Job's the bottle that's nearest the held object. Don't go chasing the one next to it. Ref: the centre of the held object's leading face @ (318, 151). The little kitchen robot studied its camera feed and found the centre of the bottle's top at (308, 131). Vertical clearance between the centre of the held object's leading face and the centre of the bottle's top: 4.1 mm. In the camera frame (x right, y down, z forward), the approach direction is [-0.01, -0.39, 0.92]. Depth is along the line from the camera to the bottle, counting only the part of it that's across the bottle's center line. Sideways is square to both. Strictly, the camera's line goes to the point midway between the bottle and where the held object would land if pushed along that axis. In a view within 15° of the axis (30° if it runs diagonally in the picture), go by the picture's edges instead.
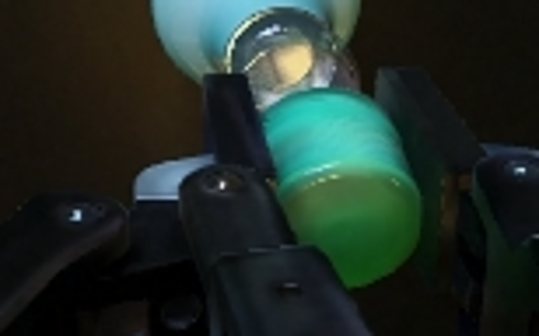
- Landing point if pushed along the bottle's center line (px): (313, 140)
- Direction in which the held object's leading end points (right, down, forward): [-0.02, -0.51, 0.86]
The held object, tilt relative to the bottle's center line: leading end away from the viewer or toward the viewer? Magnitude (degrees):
7.1° toward
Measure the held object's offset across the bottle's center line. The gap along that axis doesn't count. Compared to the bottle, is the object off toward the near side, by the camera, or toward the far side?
Toward the far side, 1.8 mm.
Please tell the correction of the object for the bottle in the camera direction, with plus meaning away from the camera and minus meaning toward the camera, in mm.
-1.8 mm
